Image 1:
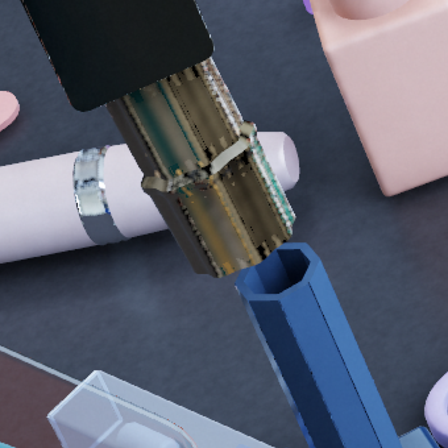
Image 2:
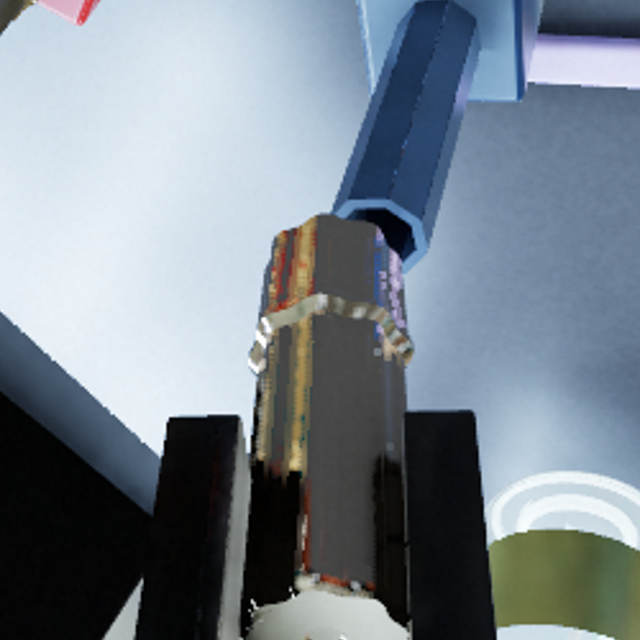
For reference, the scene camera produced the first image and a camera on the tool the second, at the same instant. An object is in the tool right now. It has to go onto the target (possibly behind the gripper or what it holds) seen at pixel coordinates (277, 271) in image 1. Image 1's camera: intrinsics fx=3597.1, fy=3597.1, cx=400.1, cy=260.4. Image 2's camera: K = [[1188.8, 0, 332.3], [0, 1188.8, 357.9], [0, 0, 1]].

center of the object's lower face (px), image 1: (244, 243)
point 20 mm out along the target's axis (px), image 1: (232, 171)
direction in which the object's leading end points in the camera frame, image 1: [0.41, 0.80, 0.43]
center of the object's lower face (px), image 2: (332, 269)
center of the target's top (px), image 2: (376, 238)
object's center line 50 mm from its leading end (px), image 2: (325, 610)
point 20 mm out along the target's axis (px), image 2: (343, 347)
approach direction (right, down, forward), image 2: [0.22, -0.71, 0.67]
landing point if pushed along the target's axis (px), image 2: (349, 219)
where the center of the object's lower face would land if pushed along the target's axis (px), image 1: (266, 292)
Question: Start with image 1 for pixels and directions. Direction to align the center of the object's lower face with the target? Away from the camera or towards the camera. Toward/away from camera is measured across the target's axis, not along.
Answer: away
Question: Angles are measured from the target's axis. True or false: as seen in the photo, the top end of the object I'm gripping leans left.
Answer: True
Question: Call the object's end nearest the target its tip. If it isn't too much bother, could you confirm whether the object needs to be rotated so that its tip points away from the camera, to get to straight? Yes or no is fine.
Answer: Yes
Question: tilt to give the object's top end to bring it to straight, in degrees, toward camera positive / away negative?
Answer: +12°
